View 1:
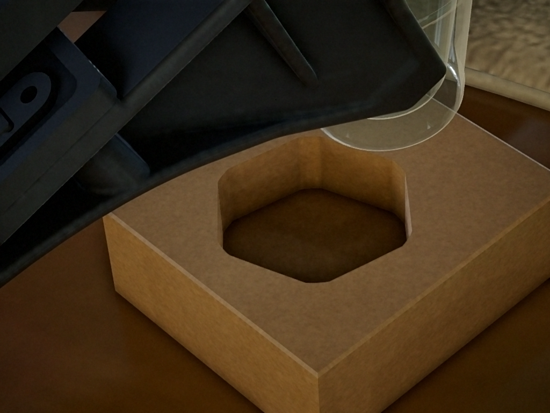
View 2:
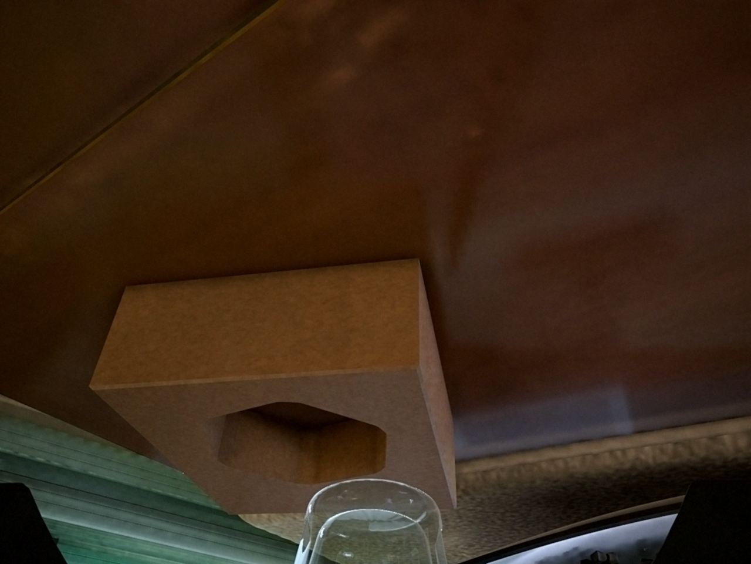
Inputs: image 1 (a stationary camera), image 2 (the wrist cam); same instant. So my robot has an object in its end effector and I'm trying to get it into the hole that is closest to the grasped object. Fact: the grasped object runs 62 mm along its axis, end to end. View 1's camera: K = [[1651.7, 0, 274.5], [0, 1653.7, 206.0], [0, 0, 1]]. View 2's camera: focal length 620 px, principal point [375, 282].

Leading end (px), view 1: [386, 98]
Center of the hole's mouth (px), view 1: [313, 206]
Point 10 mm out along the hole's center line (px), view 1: [311, 173]
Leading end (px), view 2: [373, 507]
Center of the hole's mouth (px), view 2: [297, 448]
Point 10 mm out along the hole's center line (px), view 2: [292, 489]
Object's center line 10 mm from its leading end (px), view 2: [372, 544]
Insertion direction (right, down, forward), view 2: [0.04, -0.78, 0.63]
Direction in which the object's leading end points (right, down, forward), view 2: [0.04, -0.70, 0.71]
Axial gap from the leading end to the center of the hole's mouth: 2.3 mm
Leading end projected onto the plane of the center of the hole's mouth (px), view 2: [374, 499]
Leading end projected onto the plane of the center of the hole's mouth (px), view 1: [386, 106]

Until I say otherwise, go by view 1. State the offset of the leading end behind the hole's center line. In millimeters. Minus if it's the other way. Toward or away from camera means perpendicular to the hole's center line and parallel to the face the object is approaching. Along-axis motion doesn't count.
32.7

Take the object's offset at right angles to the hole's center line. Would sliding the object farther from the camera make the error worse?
Yes

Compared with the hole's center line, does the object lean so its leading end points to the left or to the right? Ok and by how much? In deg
Right, 5 degrees

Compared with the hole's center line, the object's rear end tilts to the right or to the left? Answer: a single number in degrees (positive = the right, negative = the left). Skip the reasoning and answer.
-5

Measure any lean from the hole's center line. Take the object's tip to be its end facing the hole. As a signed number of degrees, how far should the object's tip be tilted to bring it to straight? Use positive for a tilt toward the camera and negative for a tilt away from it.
+4°

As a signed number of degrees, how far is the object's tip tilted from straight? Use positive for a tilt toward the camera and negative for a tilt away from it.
-4°

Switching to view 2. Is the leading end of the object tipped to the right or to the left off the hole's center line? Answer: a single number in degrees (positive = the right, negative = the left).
1

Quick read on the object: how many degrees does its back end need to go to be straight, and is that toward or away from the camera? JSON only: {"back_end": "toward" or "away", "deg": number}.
{"back_end": "away", "deg": 6}

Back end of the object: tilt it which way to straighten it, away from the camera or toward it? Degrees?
Away from the camera, 6°
